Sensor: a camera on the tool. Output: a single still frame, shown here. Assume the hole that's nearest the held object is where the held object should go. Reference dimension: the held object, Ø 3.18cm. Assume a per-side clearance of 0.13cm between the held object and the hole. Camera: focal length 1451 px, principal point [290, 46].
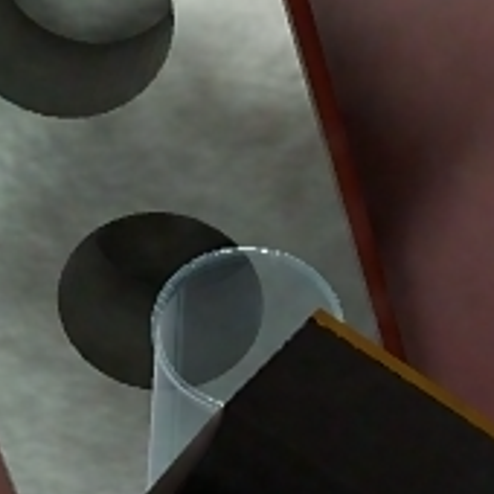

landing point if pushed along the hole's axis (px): [248, 319]
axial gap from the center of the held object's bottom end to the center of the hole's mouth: 0.003 m
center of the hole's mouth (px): [160, 303]
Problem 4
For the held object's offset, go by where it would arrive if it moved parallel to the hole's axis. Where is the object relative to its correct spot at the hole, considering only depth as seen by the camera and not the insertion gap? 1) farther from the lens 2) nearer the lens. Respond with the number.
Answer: 1
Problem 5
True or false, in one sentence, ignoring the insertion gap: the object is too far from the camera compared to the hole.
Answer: True, it is too far from the camera.
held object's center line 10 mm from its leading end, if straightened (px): [245, 363]
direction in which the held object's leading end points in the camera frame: [0.01, -0.37, 0.93]
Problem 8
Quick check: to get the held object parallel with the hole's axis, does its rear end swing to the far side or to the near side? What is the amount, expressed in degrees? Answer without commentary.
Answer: 0°
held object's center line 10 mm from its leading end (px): [245, 363]
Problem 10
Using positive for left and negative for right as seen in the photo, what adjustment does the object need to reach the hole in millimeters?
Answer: +15 mm
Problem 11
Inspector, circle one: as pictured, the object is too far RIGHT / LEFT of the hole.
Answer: Right
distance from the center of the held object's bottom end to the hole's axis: 0.015 m
